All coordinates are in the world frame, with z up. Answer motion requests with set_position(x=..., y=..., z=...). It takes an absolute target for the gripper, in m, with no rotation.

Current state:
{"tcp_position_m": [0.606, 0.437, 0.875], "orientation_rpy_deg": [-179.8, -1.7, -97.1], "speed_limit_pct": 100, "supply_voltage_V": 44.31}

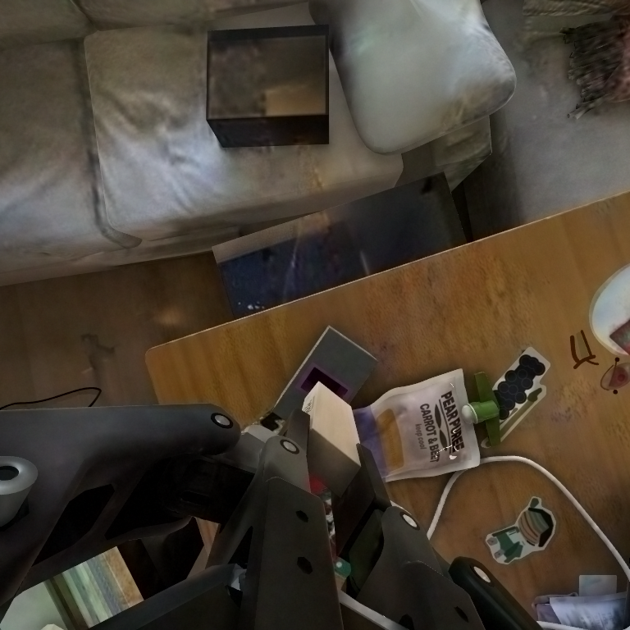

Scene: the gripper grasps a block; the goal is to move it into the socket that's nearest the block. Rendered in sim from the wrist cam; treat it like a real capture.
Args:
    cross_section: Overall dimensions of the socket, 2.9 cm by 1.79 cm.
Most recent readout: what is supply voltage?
44.31 V
